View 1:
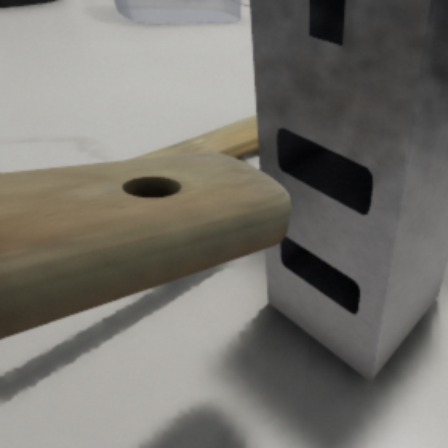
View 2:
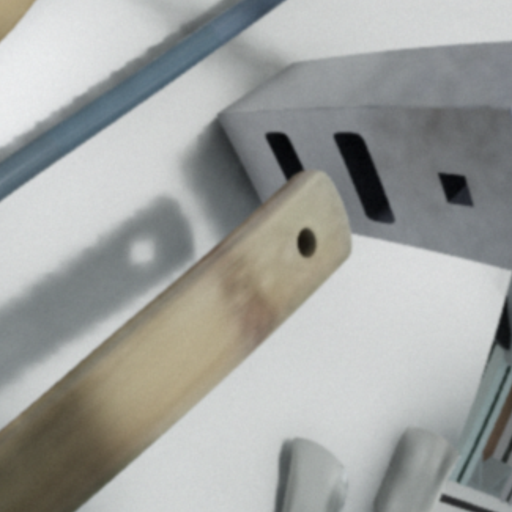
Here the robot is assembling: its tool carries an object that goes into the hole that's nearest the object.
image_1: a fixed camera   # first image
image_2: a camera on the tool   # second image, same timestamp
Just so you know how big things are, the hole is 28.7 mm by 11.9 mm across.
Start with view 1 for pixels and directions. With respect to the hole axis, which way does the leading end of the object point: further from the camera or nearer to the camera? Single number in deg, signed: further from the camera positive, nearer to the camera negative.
5.1

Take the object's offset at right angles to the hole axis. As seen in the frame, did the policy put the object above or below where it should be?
Above

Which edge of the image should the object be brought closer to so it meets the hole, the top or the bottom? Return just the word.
bottom

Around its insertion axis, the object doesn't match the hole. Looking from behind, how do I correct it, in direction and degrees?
Clockwise by 1.5°

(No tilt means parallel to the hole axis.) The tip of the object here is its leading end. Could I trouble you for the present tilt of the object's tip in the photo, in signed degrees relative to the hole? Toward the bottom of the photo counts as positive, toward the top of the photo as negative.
+11.6°

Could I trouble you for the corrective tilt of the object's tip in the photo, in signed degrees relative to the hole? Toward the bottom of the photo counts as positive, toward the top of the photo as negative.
-11.6°
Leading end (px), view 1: (263, 189)
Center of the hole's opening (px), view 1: (321, 169)
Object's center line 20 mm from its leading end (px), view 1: (147, 213)
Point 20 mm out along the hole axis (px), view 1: (243, 208)
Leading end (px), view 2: (333, 204)
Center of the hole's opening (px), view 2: (365, 178)
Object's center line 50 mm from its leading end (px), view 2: (216, 312)
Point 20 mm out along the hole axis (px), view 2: (318, 217)
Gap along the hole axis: 15 mm
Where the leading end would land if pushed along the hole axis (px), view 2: (367, 176)
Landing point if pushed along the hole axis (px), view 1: (318, 163)
